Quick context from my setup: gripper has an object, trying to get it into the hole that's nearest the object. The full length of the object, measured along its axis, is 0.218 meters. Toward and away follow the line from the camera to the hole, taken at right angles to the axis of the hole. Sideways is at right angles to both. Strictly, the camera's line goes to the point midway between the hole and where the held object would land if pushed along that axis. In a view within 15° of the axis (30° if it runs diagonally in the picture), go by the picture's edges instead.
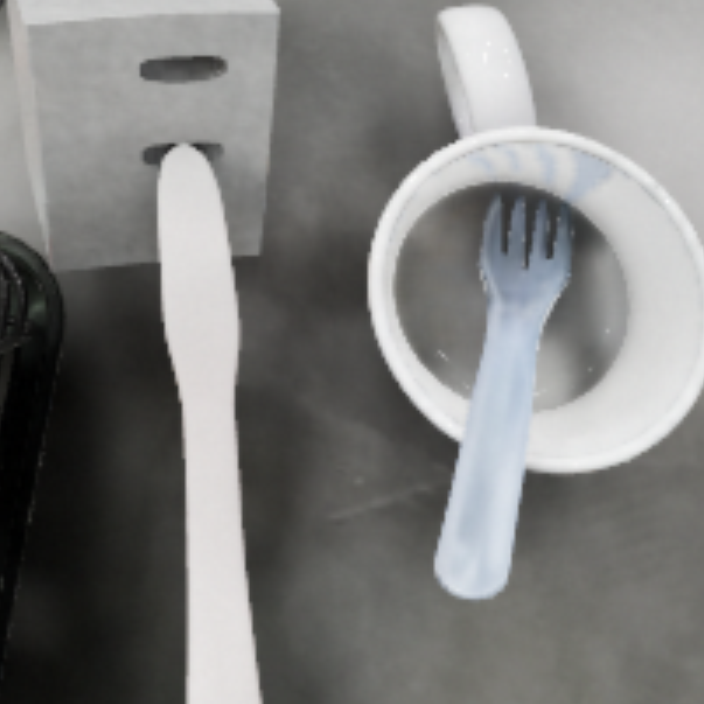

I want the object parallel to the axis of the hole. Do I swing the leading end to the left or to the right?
left
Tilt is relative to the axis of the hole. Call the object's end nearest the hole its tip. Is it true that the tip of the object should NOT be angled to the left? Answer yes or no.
no
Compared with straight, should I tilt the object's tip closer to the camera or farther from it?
Farther from the camera.
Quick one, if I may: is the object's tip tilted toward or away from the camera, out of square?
Toward
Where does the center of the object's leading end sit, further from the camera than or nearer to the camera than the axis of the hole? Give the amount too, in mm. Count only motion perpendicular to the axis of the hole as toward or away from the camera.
4 mm nearer
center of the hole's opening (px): (182, 155)
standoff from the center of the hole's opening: 3 mm
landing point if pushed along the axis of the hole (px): (181, 141)
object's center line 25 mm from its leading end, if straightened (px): (207, 201)
